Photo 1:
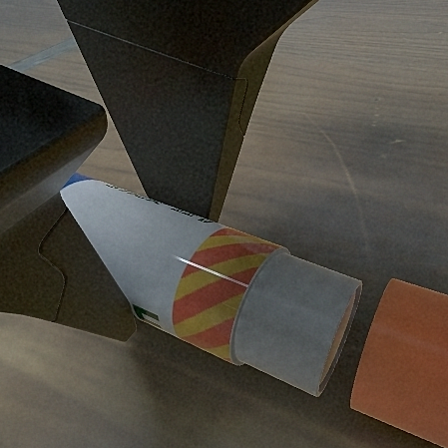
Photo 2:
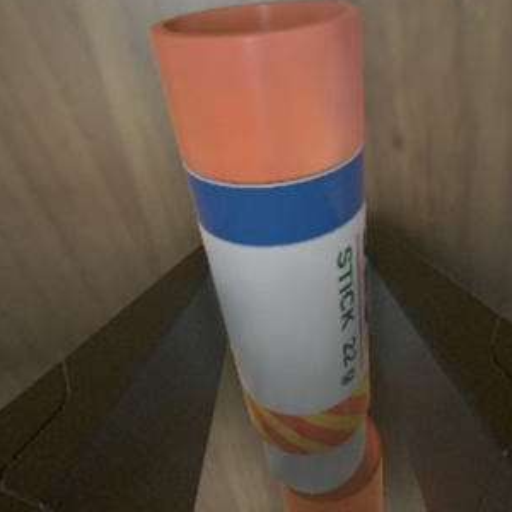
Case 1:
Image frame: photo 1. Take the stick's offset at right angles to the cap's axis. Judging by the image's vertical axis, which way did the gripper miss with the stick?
Down

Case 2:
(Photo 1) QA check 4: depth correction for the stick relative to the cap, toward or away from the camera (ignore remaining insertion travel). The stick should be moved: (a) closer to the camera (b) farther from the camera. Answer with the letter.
b

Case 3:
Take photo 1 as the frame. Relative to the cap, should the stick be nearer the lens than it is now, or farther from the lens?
Farther

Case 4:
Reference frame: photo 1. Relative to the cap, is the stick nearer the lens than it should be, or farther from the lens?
Nearer

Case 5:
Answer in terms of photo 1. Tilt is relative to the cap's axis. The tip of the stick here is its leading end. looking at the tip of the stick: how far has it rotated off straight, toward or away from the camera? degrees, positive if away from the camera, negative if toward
+4.1°

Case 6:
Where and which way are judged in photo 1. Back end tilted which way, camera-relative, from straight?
Toward the camera.

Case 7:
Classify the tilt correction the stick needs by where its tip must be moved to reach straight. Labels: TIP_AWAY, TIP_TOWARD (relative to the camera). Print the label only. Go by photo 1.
TIP_TOWARD

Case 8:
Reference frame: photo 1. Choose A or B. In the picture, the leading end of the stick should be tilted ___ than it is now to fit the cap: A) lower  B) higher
B
